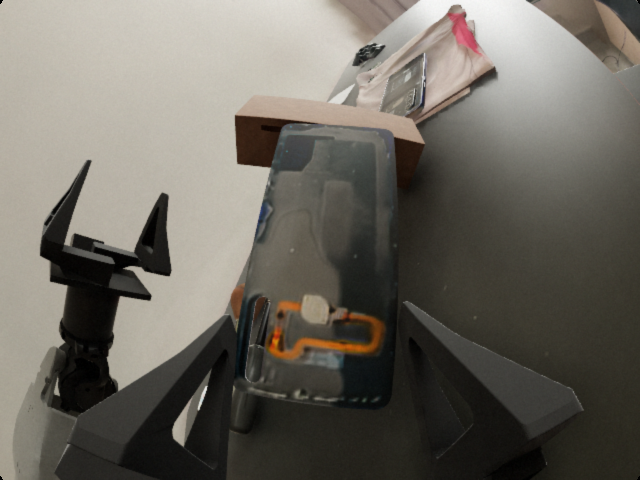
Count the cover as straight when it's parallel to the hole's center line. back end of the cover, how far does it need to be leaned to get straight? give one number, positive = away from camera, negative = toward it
-19°
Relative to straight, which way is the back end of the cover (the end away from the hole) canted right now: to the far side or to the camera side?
Far side
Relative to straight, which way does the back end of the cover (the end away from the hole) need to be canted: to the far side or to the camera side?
Camera side
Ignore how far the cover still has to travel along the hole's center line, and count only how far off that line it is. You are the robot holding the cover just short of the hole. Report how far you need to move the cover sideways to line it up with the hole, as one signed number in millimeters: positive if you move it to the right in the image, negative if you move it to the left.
-15 mm
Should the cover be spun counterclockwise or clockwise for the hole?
Clockwise
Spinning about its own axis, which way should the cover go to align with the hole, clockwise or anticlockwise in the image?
It should go clockwise.
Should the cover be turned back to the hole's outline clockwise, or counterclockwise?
clockwise
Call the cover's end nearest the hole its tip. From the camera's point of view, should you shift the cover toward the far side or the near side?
The far side
